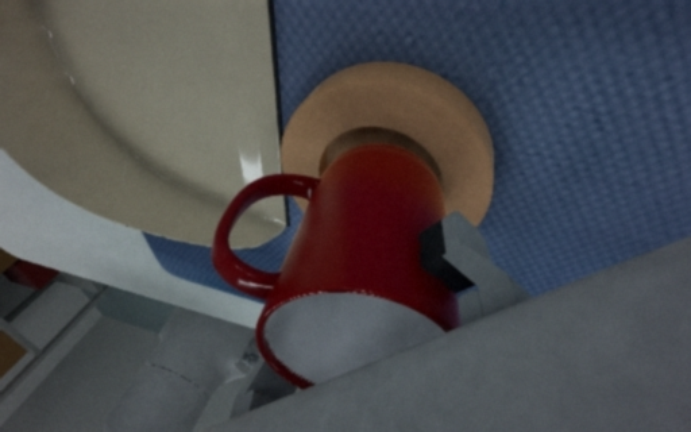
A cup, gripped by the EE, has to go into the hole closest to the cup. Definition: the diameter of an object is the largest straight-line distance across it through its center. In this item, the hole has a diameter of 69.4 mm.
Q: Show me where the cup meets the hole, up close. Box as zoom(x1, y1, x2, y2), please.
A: zoom(230, 0, 570, 340)
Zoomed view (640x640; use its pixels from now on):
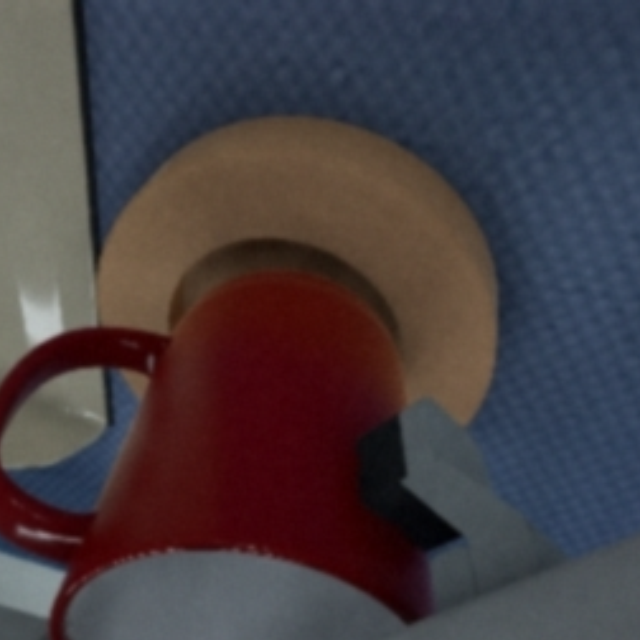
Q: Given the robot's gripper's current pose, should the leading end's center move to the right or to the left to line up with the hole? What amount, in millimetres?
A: left, 3 mm
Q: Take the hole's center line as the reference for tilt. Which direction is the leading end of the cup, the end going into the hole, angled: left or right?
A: left
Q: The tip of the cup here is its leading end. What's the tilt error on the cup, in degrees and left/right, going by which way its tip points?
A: 8° left
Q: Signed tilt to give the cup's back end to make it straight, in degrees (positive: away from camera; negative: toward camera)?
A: +6°
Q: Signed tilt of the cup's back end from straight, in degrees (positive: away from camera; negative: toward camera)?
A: -6°
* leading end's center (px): (282, 365)
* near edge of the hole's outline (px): (319, 248)
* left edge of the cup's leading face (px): (178, 332)
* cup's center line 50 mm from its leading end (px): (264, 492)
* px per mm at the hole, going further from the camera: 2.7
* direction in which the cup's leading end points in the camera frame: [0.15, -0.62, 0.77]
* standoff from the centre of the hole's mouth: 9 mm
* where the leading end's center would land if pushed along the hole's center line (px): (289, 347)
